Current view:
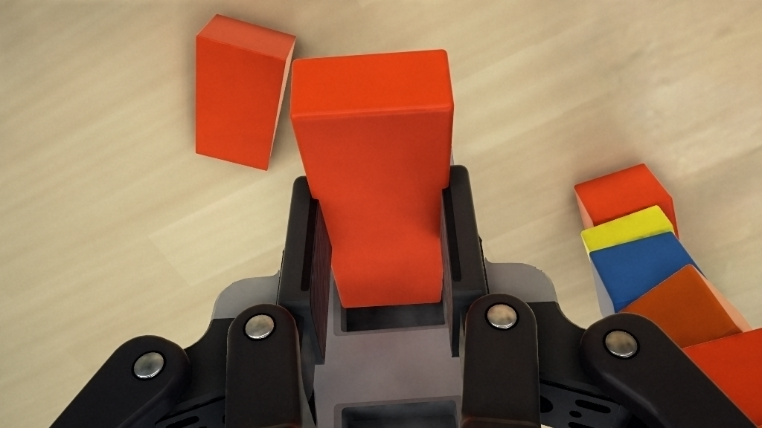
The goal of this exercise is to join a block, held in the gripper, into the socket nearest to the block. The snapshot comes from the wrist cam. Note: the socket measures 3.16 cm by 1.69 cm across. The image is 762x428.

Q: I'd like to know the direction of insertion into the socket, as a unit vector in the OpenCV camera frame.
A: [0.08, 0.55, 0.83]

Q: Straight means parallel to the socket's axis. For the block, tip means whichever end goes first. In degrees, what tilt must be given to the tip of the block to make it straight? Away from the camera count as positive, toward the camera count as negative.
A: -2.8°

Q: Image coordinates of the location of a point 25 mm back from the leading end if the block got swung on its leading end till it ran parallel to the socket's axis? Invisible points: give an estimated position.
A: [383, 241]

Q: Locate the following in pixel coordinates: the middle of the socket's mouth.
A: [392, 302]

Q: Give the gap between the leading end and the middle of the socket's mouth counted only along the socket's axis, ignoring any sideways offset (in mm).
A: 4.3

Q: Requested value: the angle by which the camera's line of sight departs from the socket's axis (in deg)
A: 25.7

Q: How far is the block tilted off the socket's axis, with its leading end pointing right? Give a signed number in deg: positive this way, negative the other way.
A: -1.4

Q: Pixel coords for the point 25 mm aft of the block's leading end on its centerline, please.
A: [386, 244]

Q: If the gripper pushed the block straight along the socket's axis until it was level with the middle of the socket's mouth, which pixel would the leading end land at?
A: [391, 290]

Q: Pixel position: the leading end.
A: [390, 283]

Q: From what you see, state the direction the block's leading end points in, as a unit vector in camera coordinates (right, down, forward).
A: [0.05, 0.51, 0.86]

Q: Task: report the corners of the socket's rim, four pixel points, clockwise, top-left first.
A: [340, 281], [441, 273], [447, 324], [340, 332]

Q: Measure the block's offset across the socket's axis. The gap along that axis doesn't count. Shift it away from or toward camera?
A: Toward

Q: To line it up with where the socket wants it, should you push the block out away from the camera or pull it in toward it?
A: Pull in

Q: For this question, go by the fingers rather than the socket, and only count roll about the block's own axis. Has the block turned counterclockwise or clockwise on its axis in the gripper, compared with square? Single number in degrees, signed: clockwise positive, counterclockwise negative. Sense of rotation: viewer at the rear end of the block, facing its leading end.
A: -1.1
